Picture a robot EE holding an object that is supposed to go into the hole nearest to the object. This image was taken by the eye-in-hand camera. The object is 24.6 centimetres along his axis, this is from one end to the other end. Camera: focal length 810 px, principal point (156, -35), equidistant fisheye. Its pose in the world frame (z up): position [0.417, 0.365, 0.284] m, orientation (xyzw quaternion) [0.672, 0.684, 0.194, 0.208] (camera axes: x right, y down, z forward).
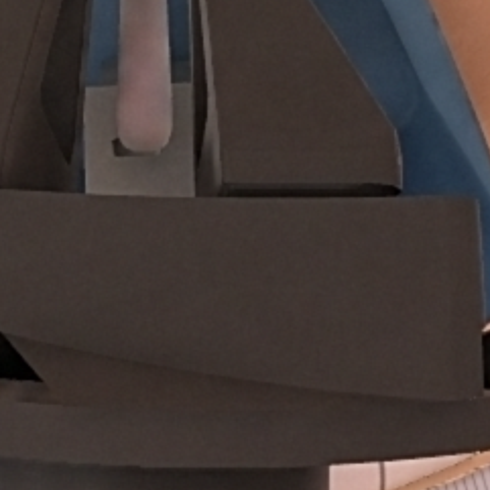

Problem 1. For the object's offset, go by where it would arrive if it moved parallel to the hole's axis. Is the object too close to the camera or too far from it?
Too close
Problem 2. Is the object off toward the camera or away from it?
toward
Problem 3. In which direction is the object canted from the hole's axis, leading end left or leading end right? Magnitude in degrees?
1° left
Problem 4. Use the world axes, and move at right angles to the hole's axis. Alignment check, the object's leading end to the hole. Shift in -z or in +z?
-z
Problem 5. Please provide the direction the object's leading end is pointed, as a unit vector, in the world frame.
[0.95, 0.00, -0.31]
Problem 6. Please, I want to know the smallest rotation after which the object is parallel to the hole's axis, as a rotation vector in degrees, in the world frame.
[0, 10, 0]
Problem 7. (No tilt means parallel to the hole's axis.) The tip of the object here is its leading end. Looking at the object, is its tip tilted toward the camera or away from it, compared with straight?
toward
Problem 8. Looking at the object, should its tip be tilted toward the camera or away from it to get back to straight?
away
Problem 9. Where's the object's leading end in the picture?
(144, 147)
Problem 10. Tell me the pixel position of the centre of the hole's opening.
(136, 146)
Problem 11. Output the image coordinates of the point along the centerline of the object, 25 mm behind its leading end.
(144, 104)
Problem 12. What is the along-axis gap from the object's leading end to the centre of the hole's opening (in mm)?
17
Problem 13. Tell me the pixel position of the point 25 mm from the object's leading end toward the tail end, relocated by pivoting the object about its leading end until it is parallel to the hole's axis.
(143, 119)
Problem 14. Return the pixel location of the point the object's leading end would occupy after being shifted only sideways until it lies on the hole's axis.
(135, 129)
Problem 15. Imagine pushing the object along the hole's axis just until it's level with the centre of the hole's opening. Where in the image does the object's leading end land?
(145, 163)
